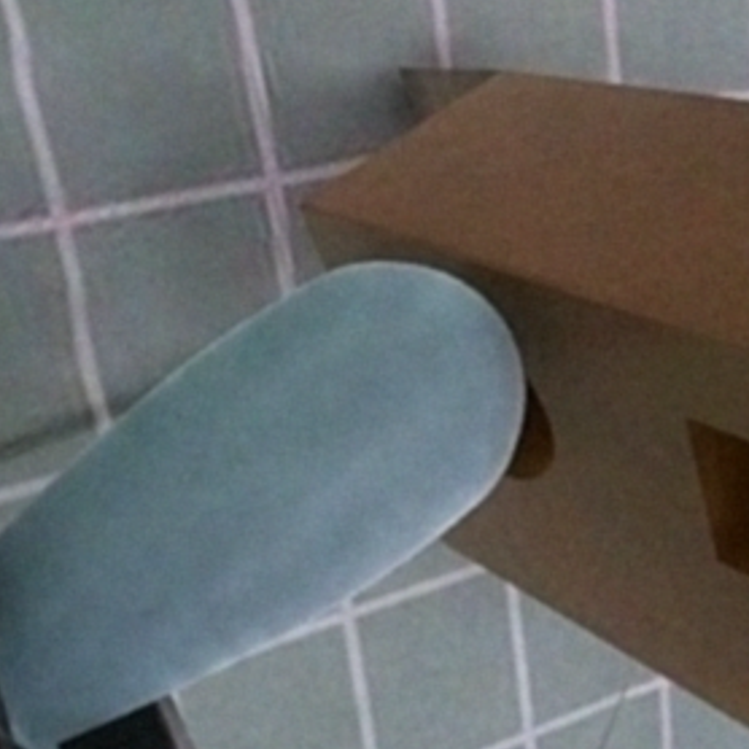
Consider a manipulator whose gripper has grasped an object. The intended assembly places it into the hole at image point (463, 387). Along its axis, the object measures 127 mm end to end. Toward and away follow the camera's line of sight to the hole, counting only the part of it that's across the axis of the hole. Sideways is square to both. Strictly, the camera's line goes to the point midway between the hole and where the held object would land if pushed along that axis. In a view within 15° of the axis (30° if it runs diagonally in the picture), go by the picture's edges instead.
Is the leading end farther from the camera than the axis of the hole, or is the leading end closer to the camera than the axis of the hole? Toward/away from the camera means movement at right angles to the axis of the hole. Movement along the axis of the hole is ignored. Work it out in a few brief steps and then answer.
Leading end at (492, 322), hole at (463, 387)
Gap along the axis ≈ 1.6 mm
Pushed straight in, it lands at (501, 315)
Its miss has a component of 74.7 px closer to the camera
Scale that way ≈ 3.57 px/mm
Offset = 74.7 / 3.57 = 20.9 mm
So: Closer

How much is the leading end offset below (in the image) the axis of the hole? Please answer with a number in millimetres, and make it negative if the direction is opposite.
-3.9

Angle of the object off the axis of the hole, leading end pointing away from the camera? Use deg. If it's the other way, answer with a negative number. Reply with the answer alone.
-6

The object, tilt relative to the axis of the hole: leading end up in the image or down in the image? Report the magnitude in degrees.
4° down
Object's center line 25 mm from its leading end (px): (316, 445)
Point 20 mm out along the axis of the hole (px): (352, 480)
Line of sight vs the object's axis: 68°
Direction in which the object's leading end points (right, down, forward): [0.76, -0.53, 0.37]
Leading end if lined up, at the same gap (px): (455, 394)
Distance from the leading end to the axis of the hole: 21.3 mm
